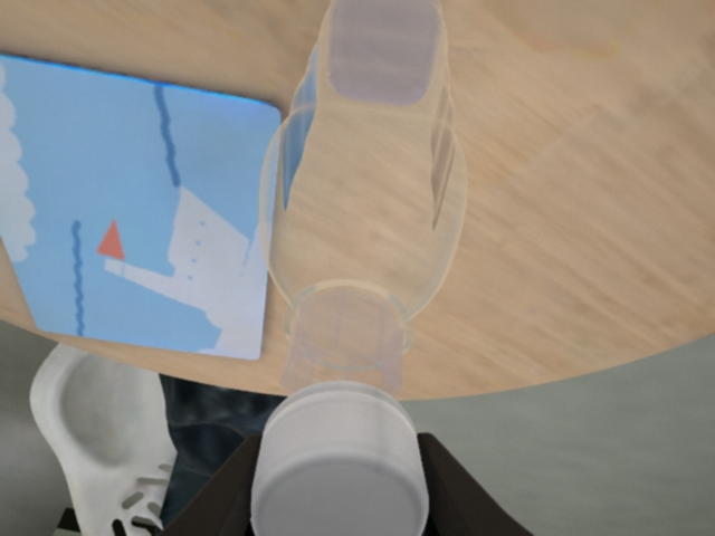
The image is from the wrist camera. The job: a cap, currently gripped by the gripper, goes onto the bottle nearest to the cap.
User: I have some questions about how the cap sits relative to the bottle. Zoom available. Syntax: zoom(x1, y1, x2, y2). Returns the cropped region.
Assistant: zoom(190, 196, 530, 536)
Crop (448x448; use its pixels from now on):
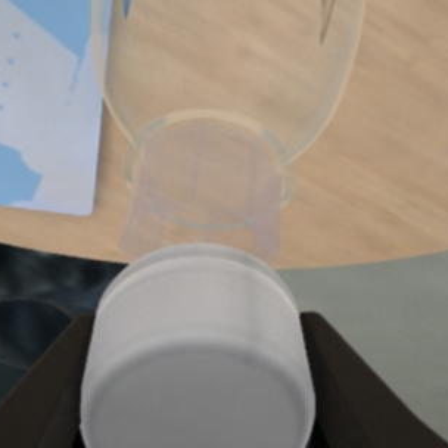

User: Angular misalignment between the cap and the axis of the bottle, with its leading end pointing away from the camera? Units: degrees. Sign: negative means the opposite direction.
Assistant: 20

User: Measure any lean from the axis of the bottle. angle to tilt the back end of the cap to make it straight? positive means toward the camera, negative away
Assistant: -20°

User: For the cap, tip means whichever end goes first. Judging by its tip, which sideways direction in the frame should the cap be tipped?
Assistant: Right

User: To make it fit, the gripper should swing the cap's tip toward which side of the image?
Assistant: Right

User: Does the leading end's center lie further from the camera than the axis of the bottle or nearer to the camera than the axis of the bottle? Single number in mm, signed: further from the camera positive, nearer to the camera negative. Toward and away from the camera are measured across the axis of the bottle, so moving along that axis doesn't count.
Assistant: 5.3

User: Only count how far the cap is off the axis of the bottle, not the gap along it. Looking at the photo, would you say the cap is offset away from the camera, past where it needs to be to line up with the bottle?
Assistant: Yes

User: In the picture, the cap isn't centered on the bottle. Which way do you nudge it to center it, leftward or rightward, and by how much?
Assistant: Leftward, 1.2 mm

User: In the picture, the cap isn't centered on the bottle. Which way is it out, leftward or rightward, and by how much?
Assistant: Rightward, 1.2 mm
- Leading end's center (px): (197, 316)
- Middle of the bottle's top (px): (197, 250)
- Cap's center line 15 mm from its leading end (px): (197, 390)
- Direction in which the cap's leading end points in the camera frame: [-0.03, -0.40, 0.91]
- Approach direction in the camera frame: [0.08, -0.69, 0.72]
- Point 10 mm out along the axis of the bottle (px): (191, 304)
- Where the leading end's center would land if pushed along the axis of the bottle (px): (202, 268)
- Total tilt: 21°
